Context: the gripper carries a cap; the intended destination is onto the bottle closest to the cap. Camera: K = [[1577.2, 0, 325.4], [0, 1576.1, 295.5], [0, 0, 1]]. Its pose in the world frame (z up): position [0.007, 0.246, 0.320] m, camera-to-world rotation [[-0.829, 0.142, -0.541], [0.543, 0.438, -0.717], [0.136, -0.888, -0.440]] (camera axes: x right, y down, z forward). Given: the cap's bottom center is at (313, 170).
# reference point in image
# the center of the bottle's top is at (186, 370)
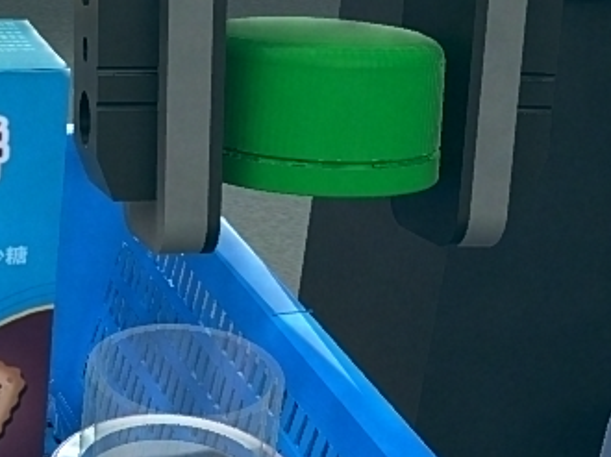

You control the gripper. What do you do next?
Tilt the cap's upper end 4 degrees right and 10 degrees to the near side, pivoting on its bottom. Move the cap 1.3 cm left and 0.8 cm to the near side. Then slide it straight on.
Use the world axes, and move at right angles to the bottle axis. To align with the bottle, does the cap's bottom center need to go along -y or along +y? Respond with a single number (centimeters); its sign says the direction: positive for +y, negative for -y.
0.0
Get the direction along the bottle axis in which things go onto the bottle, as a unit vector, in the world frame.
[0.00, 0.00, -1.00]
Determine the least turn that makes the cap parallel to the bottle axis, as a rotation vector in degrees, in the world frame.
[-11, 2, 0]
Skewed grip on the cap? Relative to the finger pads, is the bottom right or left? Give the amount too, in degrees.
0 degrees
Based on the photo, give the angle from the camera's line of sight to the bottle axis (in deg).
61 degrees
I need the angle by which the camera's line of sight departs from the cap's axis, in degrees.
79 degrees
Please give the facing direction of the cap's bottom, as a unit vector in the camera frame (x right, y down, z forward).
[-0.07, 0.96, 0.27]
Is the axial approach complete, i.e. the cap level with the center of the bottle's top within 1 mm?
No
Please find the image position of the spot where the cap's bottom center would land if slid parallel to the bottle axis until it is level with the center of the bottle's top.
(287, 352)
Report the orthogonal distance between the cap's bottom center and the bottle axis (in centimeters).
1.5 cm
